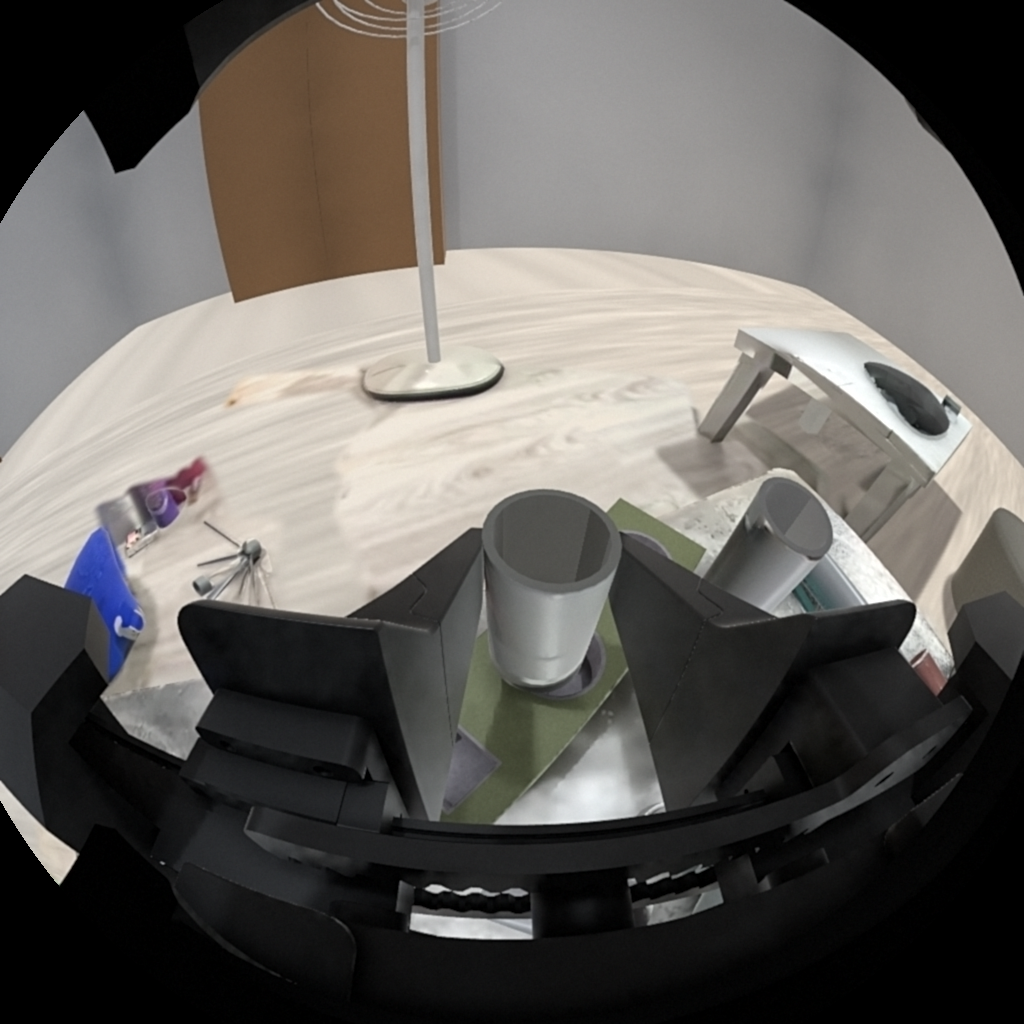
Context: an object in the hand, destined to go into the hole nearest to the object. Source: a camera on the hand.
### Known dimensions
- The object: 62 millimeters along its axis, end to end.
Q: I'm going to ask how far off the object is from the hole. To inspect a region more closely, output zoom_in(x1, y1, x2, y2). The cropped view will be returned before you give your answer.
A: zoom_in(350, 520, 650, 820)
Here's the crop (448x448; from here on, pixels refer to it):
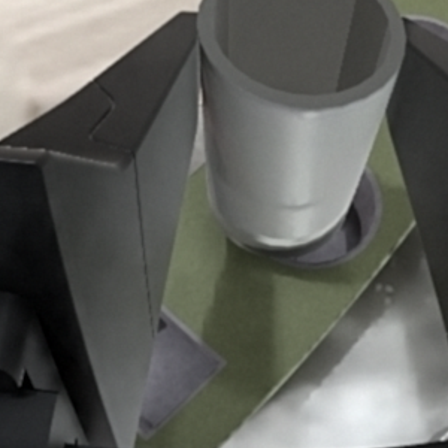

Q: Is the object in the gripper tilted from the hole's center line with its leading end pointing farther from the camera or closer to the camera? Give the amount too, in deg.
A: 2° closer

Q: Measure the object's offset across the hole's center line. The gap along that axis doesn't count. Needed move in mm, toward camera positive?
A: -5.0 mm

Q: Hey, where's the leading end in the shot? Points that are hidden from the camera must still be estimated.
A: (277, 194)

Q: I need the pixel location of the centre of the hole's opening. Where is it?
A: (307, 199)

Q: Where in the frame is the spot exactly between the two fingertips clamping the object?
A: (280, 40)

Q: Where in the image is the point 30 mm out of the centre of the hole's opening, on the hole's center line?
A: (321, 145)

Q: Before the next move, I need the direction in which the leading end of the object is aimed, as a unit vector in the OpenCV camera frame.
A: [-0.02, 0.71, 0.70]

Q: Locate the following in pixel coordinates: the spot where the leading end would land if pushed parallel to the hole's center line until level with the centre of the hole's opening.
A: (275, 210)
